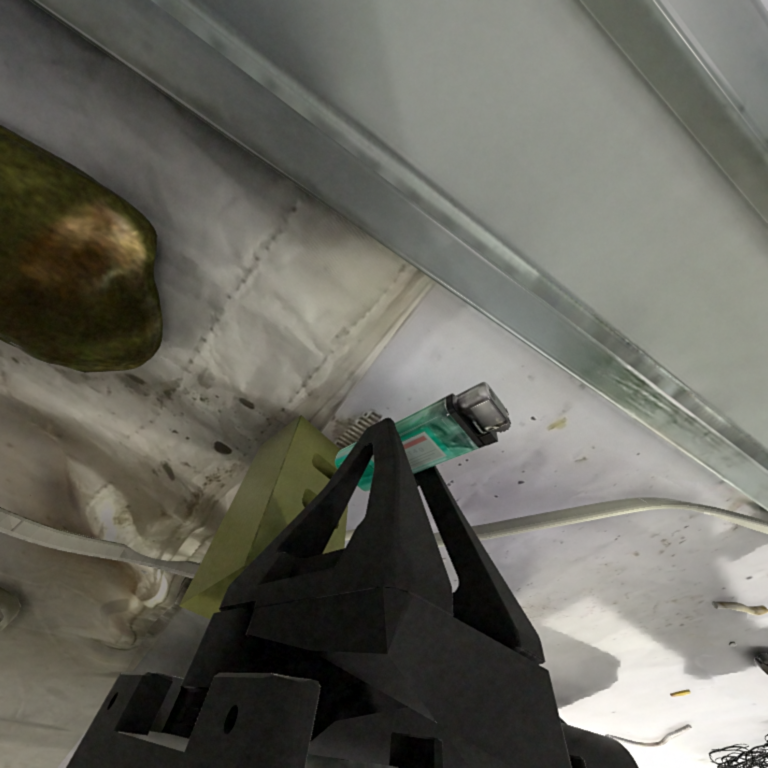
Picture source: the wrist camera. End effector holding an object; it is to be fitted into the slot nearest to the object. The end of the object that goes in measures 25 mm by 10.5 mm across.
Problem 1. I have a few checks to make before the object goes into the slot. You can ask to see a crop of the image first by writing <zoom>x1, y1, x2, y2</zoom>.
<zoom>240, 290, 560, 610</zoom>
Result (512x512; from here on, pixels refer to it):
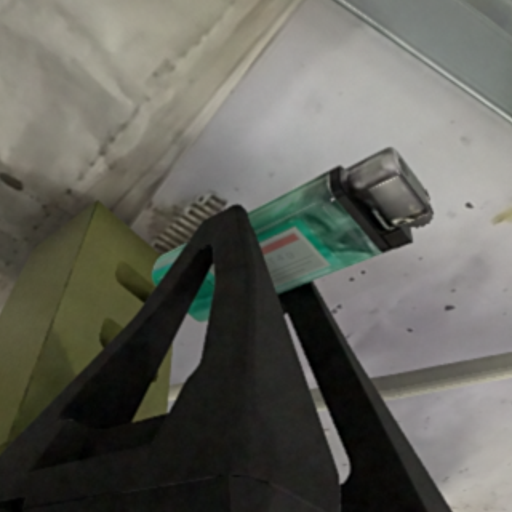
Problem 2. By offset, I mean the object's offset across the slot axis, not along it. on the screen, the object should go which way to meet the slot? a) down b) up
a
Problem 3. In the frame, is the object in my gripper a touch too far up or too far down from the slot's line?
up
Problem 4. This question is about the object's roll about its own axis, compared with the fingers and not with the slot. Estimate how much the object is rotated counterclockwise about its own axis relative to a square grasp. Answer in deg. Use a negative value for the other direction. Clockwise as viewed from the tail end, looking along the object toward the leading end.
-6
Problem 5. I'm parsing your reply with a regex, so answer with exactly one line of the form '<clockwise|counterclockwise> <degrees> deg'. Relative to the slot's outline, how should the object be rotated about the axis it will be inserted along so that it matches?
counterclockwise 3 deg
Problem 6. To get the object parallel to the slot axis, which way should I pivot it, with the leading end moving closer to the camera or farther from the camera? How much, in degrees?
12° closer
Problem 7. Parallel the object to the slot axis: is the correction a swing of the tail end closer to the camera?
No
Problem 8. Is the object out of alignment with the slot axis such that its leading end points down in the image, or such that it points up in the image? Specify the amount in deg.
7° up
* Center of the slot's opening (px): (130, 349)
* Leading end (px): (180, 290)
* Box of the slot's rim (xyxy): [99, 317, 159, 382]
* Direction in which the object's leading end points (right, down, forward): [-0.75, 0.45, 0.48]
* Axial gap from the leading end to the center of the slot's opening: 26.0 mm
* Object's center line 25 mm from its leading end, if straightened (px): (242, 249)
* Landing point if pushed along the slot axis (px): (120, 329)
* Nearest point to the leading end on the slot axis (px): (191, 311)
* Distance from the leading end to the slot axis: 7.3 mm
